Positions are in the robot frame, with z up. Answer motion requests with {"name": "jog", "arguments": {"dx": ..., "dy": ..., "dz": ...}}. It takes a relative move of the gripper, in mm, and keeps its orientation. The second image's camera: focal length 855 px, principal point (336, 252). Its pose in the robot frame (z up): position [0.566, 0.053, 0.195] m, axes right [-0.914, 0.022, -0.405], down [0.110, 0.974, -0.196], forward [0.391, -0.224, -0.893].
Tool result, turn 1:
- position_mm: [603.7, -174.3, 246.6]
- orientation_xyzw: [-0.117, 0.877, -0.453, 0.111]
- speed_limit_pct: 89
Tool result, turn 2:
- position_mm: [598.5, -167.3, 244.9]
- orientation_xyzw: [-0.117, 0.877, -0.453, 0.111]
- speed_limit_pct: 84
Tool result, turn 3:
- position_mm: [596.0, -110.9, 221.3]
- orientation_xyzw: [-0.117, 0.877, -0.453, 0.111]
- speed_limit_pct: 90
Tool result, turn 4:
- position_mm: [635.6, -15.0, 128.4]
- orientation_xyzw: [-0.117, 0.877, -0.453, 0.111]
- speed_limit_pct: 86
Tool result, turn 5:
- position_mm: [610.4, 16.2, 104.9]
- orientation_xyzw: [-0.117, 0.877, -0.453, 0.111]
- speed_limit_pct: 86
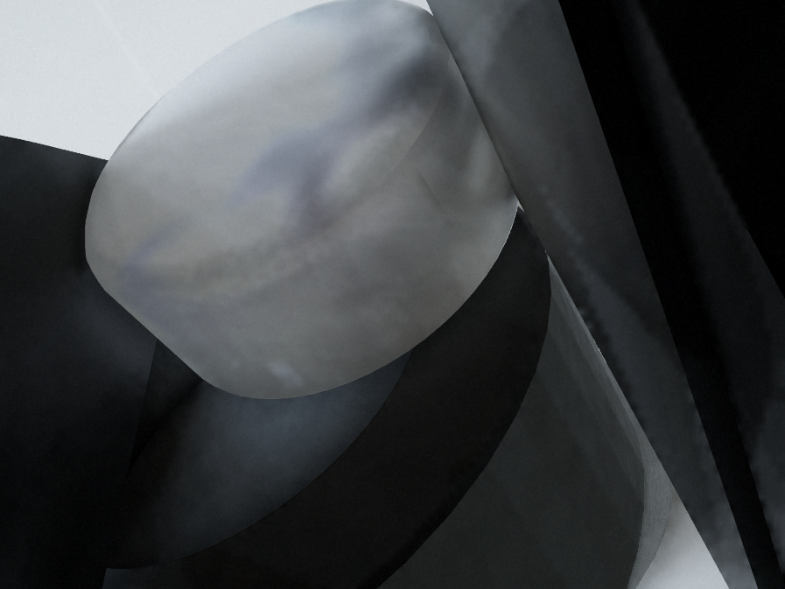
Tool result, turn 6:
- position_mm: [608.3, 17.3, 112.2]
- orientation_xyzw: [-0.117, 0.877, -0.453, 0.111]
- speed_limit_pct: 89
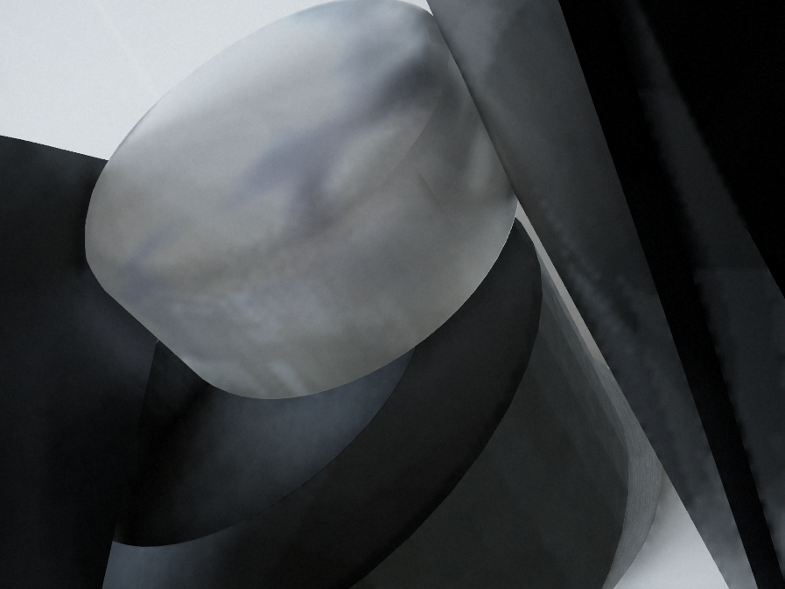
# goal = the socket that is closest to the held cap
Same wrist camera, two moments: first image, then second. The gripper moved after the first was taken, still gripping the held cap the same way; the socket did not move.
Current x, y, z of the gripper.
[608.3, 17.3, 112.2]
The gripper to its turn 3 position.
{"name": "jog", "arguments": {"dx": -12.3, "dy": -128.2, "dz": 109.1}}
